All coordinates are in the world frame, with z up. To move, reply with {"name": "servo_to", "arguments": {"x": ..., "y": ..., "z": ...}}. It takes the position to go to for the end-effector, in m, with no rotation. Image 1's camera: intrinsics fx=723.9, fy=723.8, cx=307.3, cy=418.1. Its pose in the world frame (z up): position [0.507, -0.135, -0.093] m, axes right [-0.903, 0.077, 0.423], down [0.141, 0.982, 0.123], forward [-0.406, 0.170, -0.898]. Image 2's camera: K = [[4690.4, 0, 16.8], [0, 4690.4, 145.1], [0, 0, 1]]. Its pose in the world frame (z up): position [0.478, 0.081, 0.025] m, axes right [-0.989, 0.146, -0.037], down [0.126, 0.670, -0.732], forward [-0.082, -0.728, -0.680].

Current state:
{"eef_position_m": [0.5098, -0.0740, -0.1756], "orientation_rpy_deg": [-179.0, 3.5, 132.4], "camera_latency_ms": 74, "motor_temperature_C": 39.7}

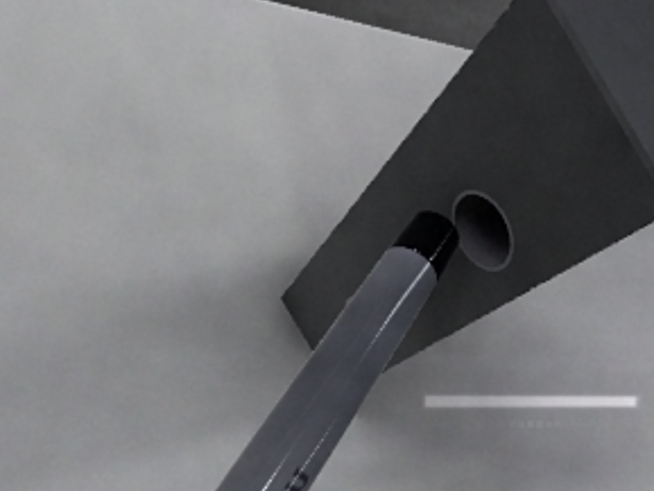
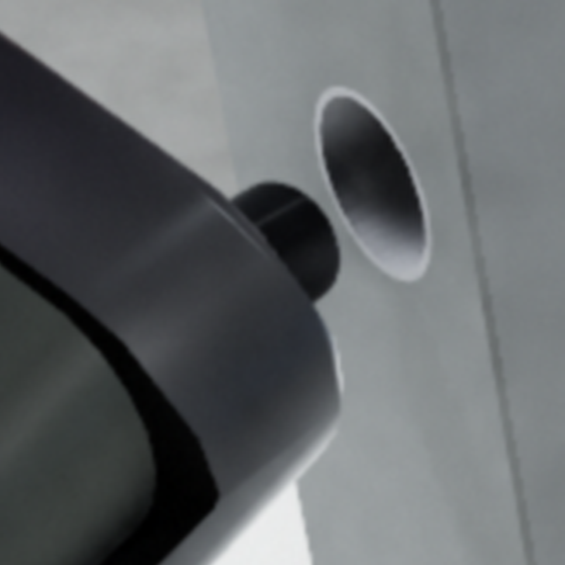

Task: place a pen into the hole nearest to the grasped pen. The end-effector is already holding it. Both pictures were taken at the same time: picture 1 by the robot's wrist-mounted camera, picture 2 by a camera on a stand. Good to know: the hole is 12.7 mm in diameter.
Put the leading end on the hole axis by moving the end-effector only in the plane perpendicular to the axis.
{"name": "servo_to", "arguments": {"x": 0.5087, "y": -0.0712, "z": -0.1705}}
